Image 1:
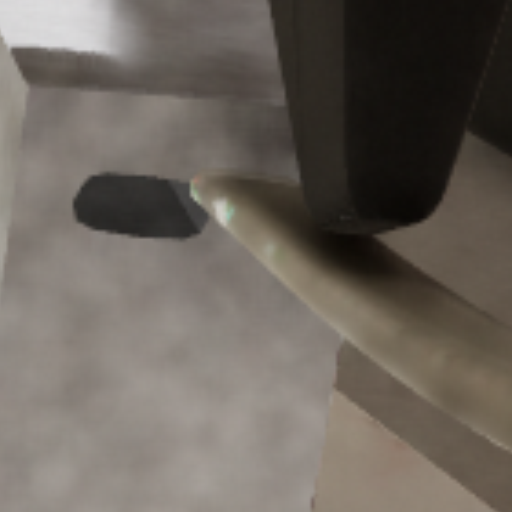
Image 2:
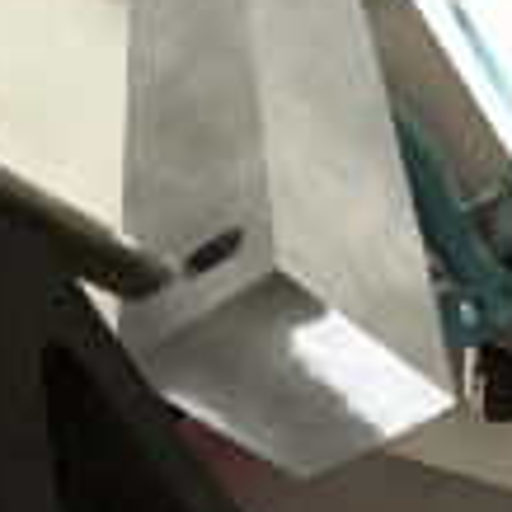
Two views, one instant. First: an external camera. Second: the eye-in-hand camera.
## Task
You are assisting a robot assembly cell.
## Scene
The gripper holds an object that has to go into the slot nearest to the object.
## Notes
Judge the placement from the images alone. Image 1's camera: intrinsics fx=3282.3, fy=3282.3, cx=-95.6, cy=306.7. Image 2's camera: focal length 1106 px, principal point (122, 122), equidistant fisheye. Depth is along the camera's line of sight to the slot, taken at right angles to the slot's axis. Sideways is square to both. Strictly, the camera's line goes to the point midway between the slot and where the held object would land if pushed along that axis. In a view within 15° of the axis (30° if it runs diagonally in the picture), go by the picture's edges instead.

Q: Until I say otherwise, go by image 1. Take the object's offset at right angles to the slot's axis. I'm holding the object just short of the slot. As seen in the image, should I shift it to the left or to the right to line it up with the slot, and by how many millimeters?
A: To the left, 6.3 mm
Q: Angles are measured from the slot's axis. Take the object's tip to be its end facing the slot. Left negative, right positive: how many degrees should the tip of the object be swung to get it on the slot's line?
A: 8°
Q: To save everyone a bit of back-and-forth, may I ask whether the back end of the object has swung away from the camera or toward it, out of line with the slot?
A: Toward
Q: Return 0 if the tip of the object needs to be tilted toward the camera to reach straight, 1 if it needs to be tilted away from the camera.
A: 0
